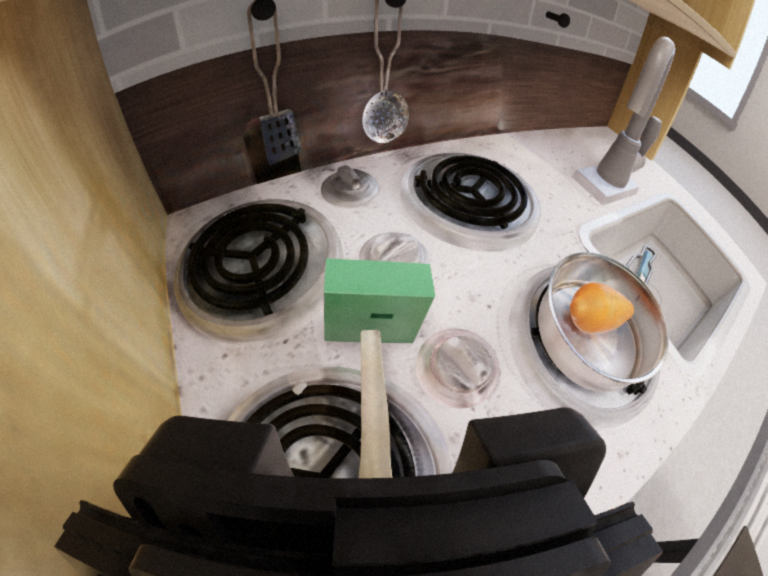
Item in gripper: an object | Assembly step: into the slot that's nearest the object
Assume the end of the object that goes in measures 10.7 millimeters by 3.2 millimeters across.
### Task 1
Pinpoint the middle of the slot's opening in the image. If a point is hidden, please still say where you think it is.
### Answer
[381, 316]

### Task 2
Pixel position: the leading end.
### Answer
[370, 331]

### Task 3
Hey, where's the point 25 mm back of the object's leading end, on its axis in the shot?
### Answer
[371, 374]

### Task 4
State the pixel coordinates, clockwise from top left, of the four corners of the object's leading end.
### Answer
[360, 330], [379, 329], [380, 332], [361, 333]

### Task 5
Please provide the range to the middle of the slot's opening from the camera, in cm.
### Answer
18.8 cm

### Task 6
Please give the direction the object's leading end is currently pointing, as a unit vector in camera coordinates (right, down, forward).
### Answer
[-0.04, -0.80, 0.60]

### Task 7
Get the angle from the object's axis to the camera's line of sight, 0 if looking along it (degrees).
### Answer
61

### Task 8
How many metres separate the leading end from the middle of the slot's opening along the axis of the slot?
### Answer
0.010 m

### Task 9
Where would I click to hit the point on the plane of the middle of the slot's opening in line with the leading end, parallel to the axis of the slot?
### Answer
[369, 315]

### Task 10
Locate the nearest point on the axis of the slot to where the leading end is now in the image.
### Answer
[382, 331]

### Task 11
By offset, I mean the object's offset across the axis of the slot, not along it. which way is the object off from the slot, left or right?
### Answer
left

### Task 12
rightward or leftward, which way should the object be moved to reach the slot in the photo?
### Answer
rightward

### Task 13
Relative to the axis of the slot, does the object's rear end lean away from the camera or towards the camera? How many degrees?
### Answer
1° towards

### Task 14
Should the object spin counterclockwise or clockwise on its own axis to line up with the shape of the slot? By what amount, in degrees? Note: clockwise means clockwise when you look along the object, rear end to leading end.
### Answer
10° clockwise

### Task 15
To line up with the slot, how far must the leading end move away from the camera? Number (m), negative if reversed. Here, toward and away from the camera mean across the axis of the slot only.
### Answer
0.001

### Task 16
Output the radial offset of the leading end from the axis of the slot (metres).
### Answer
0.007
